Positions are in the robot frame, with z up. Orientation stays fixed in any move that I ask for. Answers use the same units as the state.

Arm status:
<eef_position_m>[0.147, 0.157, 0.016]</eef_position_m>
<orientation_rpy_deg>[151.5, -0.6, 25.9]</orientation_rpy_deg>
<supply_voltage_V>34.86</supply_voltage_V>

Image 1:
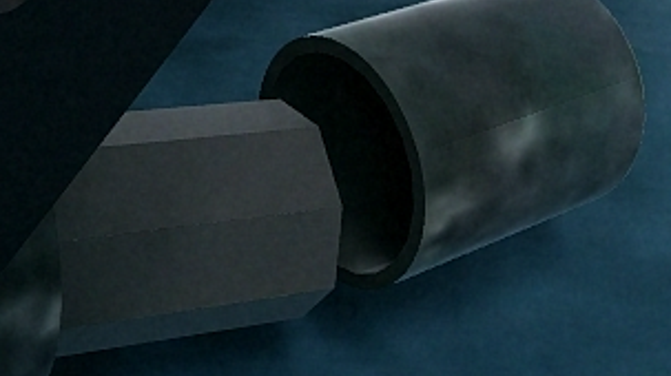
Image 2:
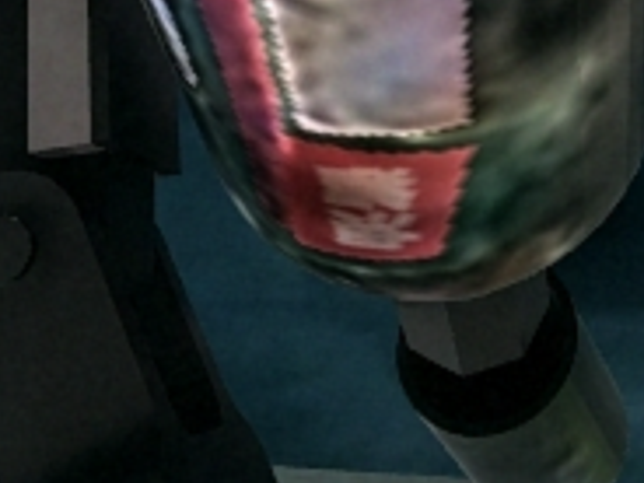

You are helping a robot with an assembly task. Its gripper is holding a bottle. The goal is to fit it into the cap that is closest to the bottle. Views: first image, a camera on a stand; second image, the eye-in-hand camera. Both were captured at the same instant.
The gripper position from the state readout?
[0.147, 0.157, 0.016]
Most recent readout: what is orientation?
[151.5, -0.6, 25.9]
